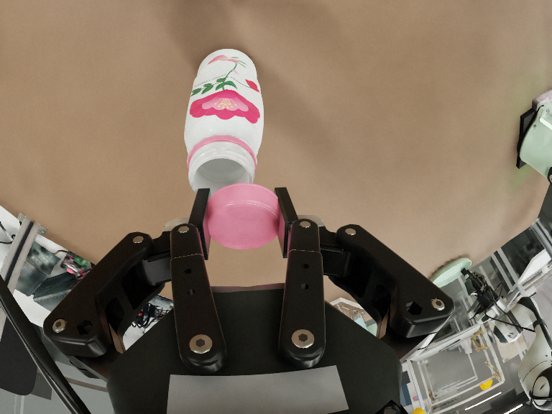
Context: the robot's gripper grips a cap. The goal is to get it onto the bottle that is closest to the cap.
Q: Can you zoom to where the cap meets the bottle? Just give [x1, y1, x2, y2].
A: [100, 80, 300, 280]
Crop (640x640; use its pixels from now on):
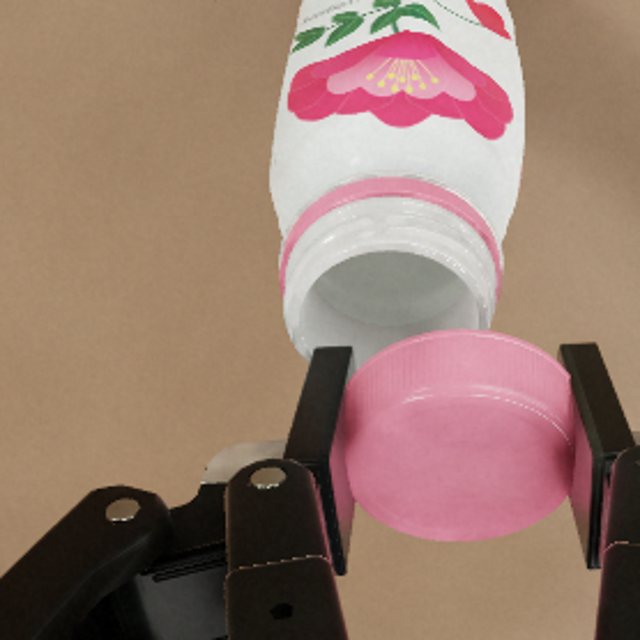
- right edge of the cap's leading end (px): [580, 418]
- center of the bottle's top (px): [389, 324]
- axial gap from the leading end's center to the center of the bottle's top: 13.0 mm
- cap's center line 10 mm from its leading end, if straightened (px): [463, 465]
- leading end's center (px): [460, 421]

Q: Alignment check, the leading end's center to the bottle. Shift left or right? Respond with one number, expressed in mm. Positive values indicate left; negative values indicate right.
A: 11.6

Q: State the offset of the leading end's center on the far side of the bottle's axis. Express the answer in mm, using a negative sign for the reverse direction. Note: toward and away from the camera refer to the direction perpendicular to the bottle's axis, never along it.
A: 10.8

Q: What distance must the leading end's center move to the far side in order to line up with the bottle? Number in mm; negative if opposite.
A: -10.8
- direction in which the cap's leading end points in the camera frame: [-0.12, -0.71, 0.69]
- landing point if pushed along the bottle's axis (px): [456, 368]
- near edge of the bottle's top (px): [385, 240]
